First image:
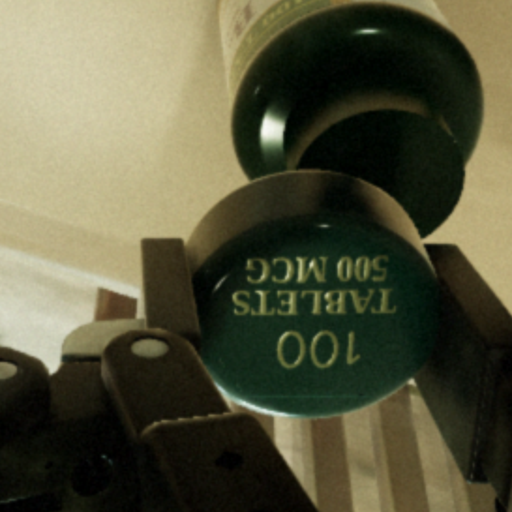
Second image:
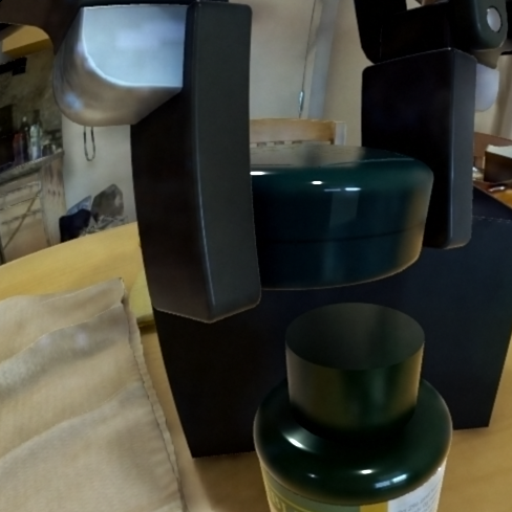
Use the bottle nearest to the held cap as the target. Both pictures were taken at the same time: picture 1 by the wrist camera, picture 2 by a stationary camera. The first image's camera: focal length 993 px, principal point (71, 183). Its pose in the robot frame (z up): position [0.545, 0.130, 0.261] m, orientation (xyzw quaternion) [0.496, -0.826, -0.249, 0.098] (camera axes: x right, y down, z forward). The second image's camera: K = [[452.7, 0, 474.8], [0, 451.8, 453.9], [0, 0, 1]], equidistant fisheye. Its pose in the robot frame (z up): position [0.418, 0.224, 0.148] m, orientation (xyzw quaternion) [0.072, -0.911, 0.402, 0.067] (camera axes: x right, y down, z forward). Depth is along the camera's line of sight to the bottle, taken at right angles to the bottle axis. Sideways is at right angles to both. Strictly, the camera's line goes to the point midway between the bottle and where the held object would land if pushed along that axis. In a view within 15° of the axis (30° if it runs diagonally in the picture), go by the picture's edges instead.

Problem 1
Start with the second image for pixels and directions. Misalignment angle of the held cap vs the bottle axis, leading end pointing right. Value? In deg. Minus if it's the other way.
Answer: -1

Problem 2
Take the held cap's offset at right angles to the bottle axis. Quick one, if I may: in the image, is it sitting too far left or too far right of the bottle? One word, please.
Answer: left

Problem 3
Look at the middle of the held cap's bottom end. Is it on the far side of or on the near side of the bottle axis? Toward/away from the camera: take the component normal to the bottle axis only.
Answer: Near side

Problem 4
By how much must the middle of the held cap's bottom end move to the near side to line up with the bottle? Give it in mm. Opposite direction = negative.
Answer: -13

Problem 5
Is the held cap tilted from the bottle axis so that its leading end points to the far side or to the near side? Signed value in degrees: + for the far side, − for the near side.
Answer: 0
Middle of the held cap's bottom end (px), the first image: (299, 270)
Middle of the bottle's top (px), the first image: (377, 184)
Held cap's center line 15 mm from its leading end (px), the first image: (311, 328)
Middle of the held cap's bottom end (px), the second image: (303, 245)
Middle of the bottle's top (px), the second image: (355, 331)
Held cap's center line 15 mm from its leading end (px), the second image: (308, 158)
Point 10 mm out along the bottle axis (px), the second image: (357, 290)
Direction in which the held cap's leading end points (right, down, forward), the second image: [-0.19, 0.72, 0.67]
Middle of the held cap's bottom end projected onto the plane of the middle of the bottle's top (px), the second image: (305, 365)
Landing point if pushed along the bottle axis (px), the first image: (285, 194)

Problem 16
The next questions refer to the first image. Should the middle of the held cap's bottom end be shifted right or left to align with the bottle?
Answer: Right

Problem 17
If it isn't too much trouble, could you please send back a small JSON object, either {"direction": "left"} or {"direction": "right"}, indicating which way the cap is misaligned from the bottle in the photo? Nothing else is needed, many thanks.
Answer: {"direction": "left"}
